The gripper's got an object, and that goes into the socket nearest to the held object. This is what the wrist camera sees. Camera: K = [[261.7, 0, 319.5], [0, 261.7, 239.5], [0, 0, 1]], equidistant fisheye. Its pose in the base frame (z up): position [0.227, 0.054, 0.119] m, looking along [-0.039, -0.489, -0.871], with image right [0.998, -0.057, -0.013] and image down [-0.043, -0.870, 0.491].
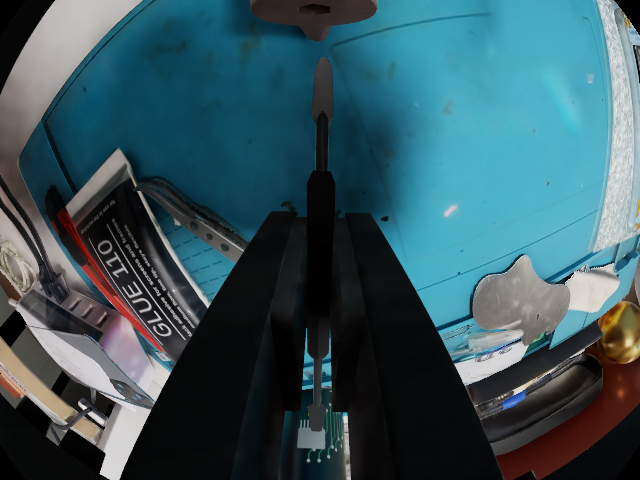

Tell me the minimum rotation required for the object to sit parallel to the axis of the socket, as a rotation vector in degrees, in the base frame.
[11, -1, 1]
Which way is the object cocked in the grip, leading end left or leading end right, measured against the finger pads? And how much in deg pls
0°
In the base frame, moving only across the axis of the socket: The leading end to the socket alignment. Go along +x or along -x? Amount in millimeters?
2.3 mm -x
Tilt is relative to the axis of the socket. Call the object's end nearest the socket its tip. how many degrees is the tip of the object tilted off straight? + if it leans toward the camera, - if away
-11°
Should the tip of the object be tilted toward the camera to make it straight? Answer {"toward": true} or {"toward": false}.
{"toward": true}
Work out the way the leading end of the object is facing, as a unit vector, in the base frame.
[0.07, 0.98, -0.18]
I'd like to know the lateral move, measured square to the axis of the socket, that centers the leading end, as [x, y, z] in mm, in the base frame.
[-2.3, 0.1, 0.5]
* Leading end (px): (323, 56)
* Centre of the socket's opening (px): (314, 9)
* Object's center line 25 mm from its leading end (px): (321, 157)
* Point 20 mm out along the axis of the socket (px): (313, 86)
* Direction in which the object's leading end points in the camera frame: [0.02, -0.95, -0.32]
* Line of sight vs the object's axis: 69°
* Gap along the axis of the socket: 12.6 mm
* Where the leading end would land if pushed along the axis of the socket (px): (323, 10)
